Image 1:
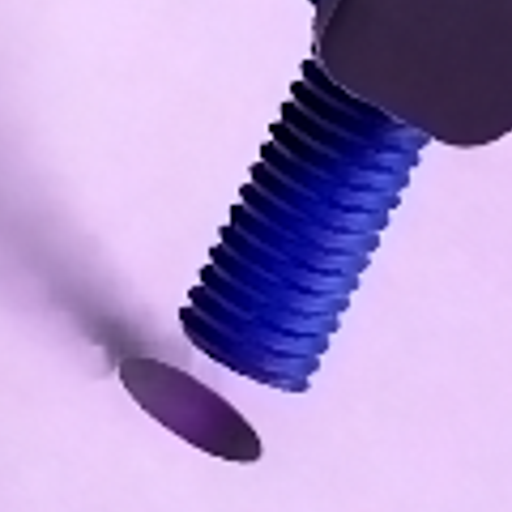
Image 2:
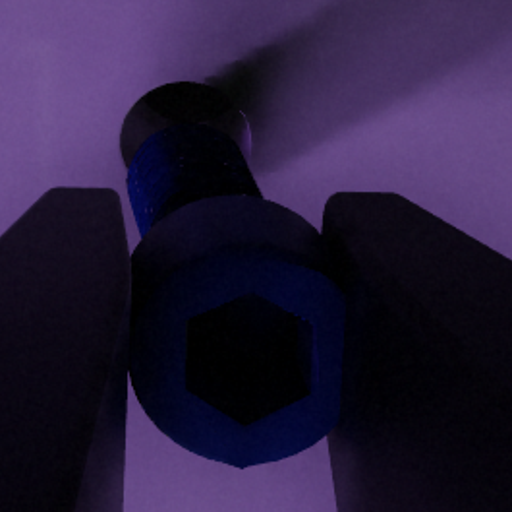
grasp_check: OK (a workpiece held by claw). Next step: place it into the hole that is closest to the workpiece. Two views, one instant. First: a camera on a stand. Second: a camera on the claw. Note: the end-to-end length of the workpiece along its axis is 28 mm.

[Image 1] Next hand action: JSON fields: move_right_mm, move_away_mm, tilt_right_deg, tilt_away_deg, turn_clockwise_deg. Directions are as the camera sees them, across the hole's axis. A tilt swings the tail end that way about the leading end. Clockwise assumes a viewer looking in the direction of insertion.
{"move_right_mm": -0.6, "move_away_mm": -0.4, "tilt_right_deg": 7, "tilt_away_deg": -3, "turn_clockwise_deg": 0}
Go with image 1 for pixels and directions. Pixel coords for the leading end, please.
(241, 354)
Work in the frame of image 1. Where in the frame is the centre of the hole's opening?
(191, 408)
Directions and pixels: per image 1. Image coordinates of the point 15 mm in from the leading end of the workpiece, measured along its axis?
(362, 117)
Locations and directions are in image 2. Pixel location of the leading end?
(187, 177)
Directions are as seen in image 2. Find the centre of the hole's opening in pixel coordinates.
(185, 143)
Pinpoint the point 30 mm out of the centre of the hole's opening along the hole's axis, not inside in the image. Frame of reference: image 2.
(172, 367)
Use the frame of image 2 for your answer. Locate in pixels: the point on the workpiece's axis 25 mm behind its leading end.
(221, 333)
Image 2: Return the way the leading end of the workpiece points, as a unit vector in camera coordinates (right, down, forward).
[-0.01, -0.21, 0.98]
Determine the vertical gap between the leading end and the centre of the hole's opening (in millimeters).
4.0 mm
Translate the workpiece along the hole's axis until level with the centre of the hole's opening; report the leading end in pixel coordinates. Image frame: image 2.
(188, 153)
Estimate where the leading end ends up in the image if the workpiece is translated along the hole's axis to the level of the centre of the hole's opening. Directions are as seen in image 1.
(202, 412)
